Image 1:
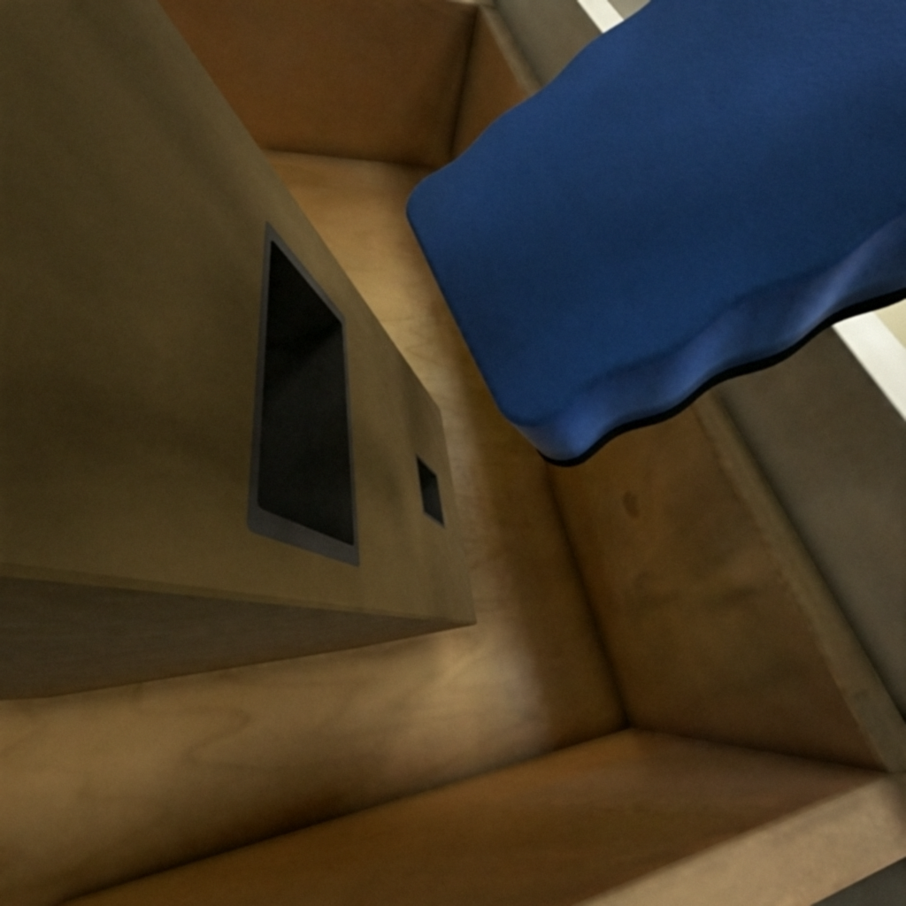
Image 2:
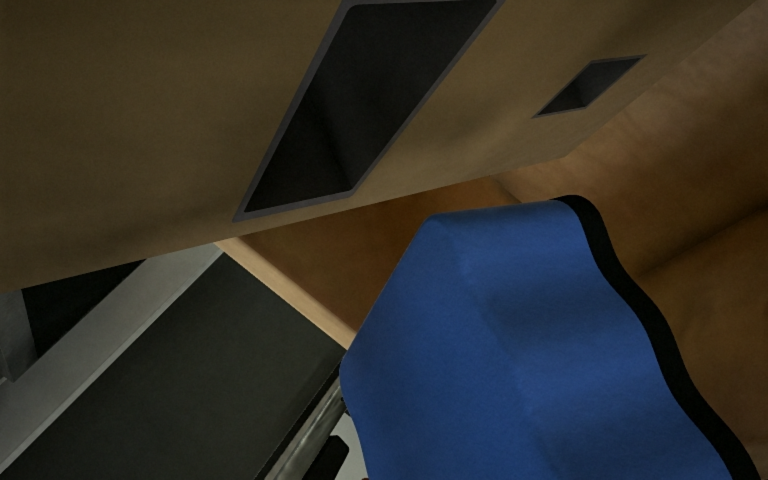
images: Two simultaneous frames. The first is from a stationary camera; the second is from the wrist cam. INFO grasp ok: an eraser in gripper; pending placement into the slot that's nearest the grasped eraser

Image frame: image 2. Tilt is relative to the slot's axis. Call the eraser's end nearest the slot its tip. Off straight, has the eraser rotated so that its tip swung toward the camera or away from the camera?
Away from the camera
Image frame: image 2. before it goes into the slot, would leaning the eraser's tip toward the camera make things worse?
no
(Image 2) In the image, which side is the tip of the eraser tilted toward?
Right
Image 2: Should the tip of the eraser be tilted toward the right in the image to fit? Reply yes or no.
no
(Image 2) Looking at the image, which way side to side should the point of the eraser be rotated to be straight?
Left
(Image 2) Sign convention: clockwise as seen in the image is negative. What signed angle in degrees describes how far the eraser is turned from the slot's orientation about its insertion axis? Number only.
4.5
